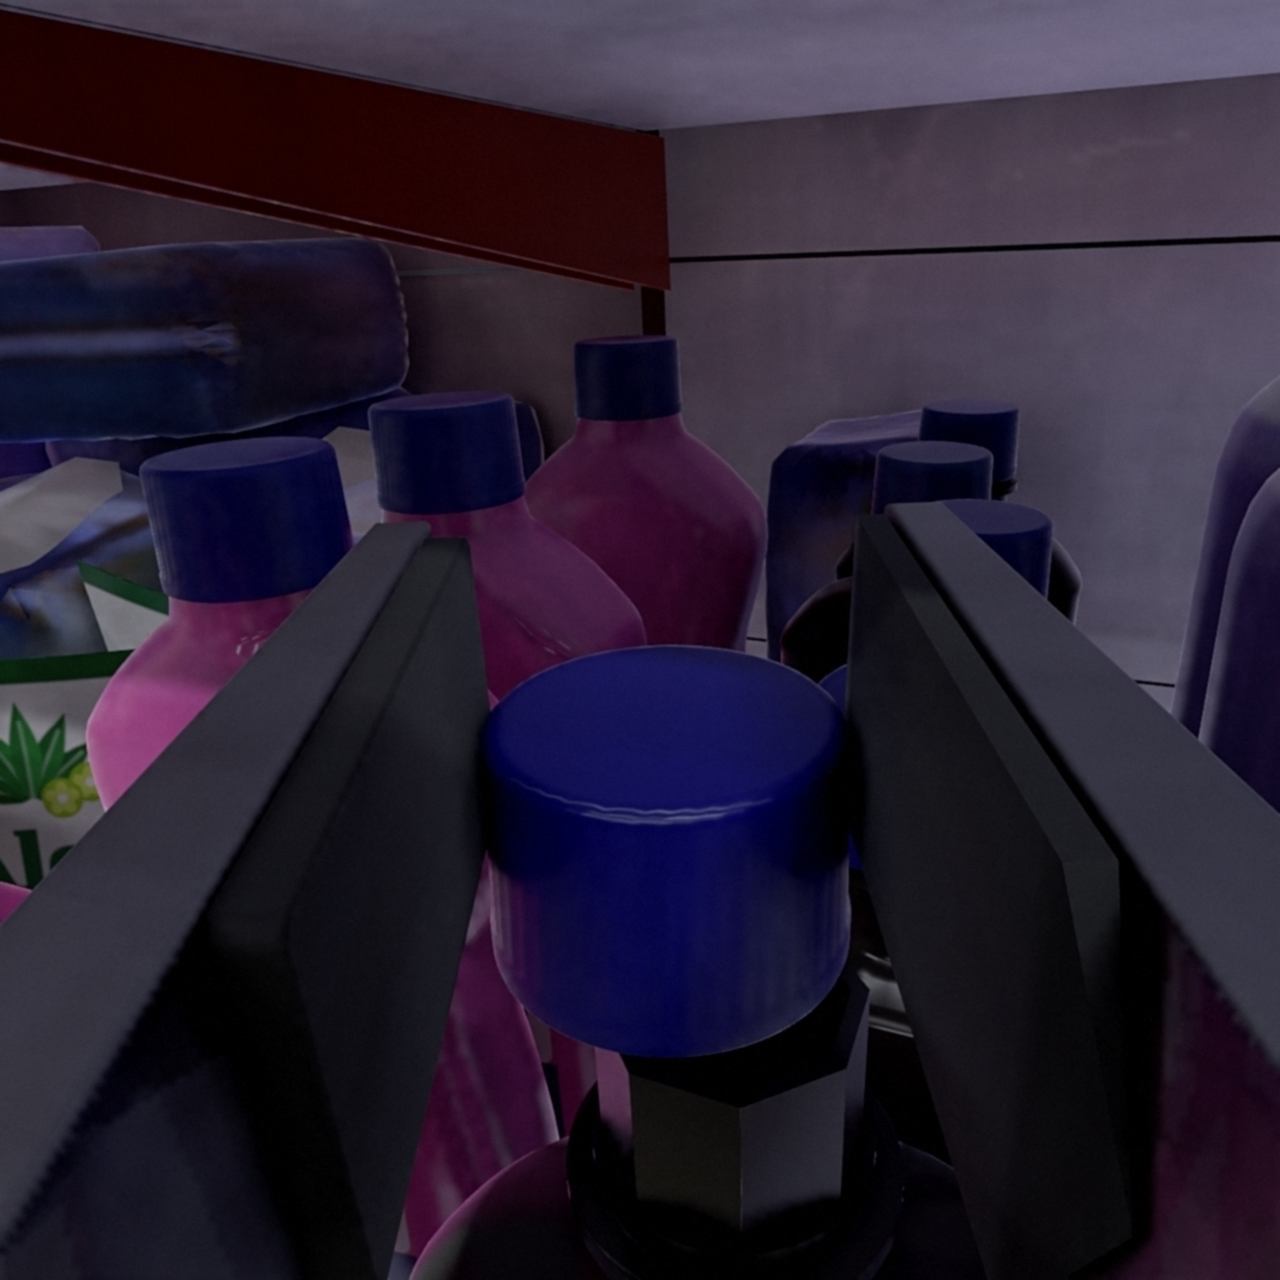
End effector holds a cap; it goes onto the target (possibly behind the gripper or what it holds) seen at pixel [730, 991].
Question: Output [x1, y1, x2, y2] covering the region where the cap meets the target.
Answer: [440, 540, 1130, 1230]
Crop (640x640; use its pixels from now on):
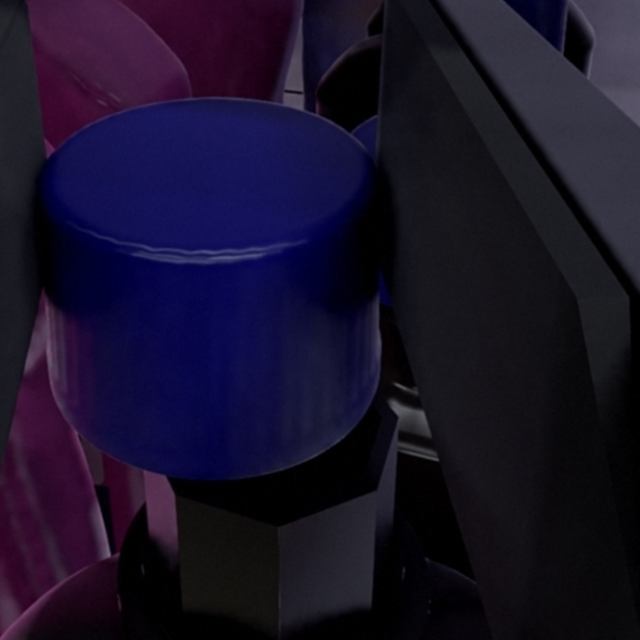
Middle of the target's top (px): (269, 418)
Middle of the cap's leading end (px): (213, 353)
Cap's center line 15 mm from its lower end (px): (208, 204)
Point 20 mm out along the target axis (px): (266, 226)
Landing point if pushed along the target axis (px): (216, 418)
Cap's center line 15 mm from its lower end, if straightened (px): (207, 203)
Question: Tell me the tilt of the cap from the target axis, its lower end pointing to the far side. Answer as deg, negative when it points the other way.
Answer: 1
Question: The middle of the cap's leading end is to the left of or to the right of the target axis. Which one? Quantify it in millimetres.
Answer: Left, 5 mm
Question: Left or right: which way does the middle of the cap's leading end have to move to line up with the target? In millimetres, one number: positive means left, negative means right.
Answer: -5
